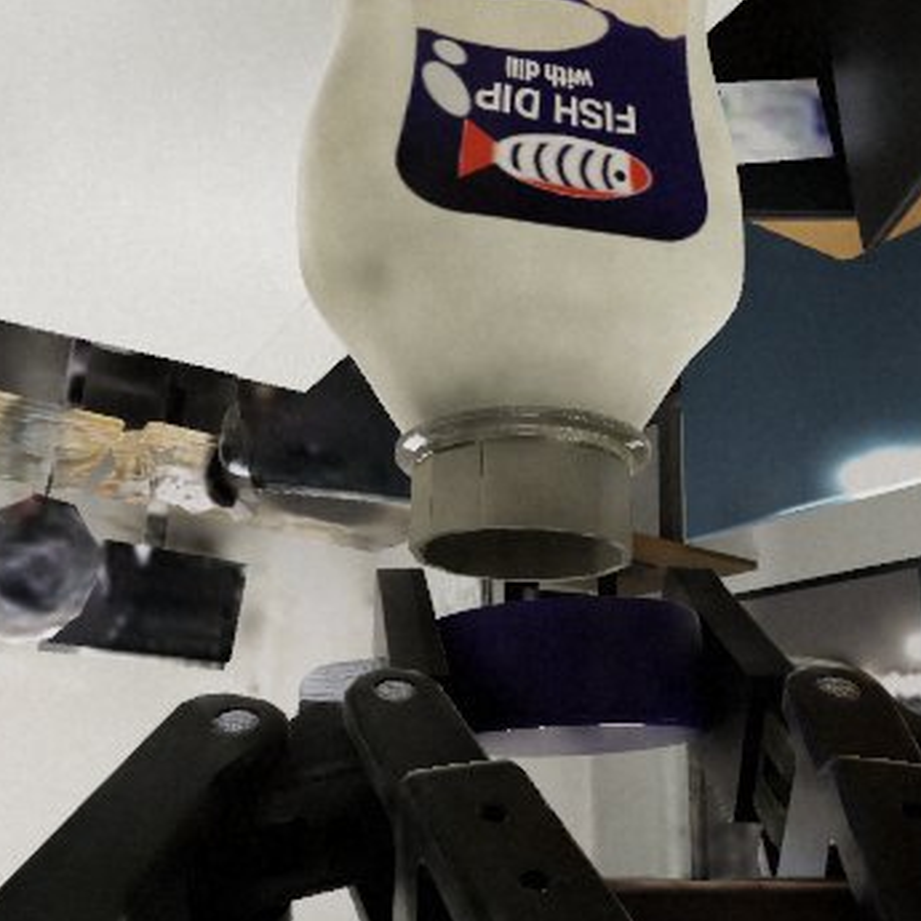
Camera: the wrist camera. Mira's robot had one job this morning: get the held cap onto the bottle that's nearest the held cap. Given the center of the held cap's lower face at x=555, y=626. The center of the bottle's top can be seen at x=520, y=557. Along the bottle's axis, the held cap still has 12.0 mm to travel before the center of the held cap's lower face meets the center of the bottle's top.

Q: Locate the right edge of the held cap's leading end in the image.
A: x=698, y=619

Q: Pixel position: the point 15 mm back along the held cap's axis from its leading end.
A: x=563, y=729

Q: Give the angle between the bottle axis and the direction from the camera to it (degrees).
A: 76°

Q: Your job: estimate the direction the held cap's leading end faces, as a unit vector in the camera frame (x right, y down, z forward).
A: [-0.01, -0.93, 0.36]

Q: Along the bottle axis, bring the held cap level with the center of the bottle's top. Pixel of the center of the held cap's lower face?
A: x=555, y=547

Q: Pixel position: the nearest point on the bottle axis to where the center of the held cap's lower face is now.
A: x=519, y=632

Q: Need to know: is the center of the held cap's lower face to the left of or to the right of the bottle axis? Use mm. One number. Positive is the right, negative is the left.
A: 5.4

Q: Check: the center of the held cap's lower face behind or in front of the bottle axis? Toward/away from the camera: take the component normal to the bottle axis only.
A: In front

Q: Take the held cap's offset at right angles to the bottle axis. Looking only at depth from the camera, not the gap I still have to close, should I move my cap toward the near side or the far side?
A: Toward the far side.

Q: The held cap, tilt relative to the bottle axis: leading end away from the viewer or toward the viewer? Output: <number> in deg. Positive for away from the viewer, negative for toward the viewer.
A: 1
